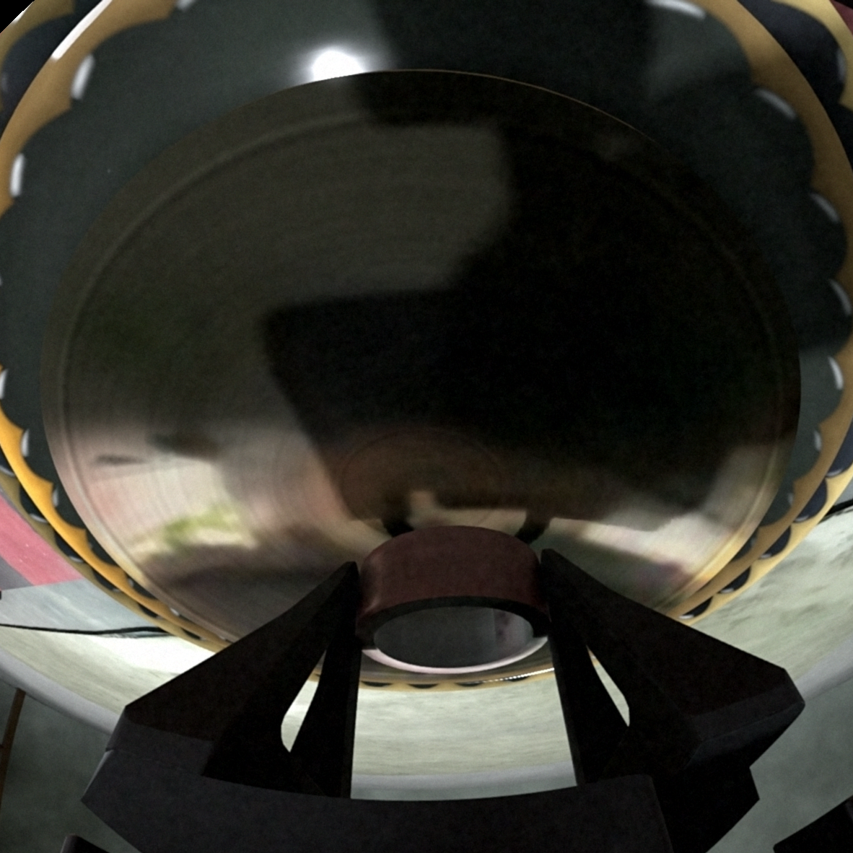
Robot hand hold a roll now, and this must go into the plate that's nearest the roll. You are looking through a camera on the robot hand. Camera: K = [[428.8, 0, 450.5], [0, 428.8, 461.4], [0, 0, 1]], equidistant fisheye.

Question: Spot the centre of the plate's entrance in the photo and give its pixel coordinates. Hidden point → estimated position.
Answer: [417, 564]

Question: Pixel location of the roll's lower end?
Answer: [450, 581]

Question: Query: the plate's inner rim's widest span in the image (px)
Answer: 712

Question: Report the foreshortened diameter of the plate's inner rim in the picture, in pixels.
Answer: 544

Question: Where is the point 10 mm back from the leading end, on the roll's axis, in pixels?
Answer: [452, 611]

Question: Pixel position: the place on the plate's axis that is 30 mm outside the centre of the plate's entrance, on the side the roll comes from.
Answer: [416, 668]

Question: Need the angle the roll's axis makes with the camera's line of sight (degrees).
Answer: 59.0

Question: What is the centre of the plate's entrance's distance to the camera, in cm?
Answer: 11.8 cm

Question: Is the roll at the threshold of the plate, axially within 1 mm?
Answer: yes

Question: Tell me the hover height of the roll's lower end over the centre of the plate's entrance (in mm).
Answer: 0.5

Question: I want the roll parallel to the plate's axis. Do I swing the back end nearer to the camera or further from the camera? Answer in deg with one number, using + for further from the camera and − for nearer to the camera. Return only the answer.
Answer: 0.7

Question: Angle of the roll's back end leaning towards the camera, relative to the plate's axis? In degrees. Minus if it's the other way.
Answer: 0.7

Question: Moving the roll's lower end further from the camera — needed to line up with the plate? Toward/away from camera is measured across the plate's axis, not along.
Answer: no

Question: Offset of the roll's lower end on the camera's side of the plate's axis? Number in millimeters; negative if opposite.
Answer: -8.3

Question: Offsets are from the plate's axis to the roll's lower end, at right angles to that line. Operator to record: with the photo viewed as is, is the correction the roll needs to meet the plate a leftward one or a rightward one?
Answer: Leftward

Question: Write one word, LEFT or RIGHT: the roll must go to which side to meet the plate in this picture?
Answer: LEFT
